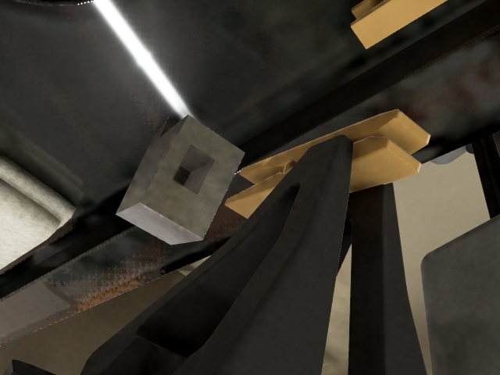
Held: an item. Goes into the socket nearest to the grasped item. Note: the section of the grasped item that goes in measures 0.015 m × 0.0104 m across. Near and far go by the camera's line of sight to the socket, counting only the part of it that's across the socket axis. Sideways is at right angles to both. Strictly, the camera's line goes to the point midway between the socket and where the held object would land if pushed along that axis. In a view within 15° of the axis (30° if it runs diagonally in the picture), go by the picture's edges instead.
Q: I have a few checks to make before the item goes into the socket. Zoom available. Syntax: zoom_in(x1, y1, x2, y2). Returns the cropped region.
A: zoom_in(120, 130, 280, 290)
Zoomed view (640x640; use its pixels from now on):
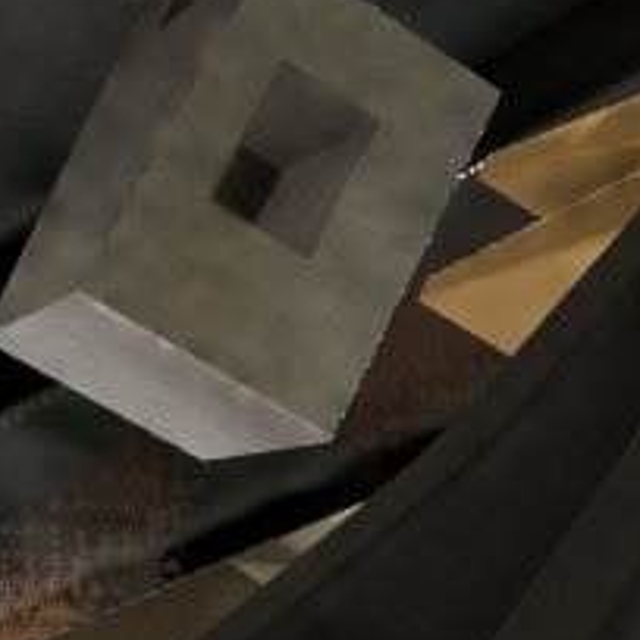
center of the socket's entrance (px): [296, 158]
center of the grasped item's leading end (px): [500, 256]
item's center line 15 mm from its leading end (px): [581, 230]
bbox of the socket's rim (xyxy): [207, 58, 381, 260]
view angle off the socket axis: 23.6°
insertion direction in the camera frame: [-0.46, 0.15, 0.88]
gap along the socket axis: 16.3 mm
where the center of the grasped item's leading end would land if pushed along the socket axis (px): [424, 279]
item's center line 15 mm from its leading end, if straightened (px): [582, 230]
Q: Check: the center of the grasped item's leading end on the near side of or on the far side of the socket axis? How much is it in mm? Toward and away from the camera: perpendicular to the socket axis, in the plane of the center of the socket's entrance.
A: far side, 7.5 mm
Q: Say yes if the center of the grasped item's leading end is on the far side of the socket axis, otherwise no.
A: yes
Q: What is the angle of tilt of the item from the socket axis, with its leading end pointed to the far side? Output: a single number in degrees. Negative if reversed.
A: 0.3
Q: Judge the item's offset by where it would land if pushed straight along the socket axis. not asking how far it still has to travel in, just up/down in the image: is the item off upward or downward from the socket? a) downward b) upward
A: a
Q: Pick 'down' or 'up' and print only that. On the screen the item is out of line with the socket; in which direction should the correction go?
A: up
